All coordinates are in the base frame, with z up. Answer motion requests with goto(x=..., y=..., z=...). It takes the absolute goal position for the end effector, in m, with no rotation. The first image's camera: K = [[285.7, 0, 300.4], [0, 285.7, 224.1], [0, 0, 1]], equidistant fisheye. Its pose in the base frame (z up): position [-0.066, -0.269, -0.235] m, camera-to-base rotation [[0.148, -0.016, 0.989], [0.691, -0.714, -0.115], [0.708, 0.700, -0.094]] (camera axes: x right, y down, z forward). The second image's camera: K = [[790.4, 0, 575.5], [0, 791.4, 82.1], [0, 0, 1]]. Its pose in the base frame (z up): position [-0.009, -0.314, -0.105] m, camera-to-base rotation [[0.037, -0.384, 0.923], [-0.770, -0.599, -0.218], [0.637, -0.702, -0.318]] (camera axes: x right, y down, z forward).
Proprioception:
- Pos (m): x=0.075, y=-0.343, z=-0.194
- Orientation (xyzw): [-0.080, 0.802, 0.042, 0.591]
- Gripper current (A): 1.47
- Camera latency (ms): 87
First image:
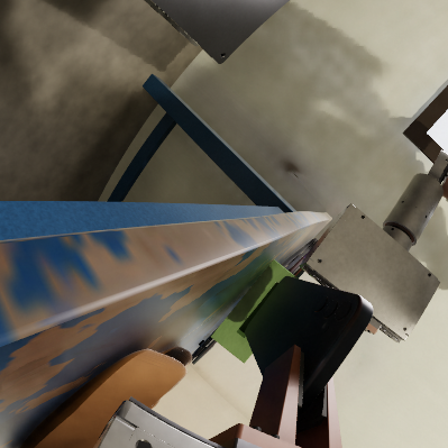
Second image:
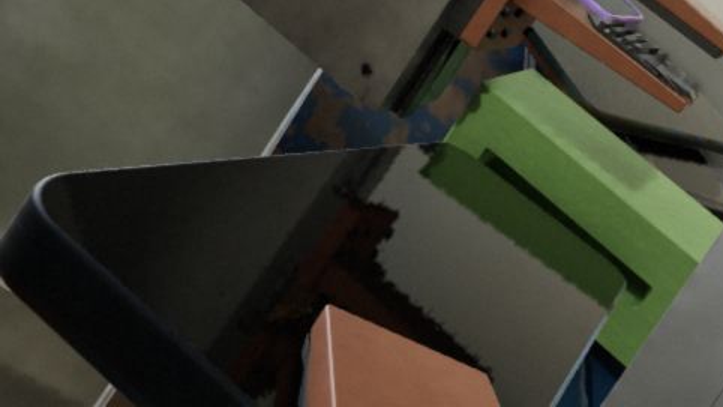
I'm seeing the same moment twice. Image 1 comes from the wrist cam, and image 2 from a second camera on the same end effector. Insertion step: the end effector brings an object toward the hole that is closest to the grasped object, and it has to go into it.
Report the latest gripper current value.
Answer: 1.47 A
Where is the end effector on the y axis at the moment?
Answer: -0.343 m
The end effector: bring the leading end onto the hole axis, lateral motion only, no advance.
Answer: goto(x=0.072, y=-0.350, z=-0.196)
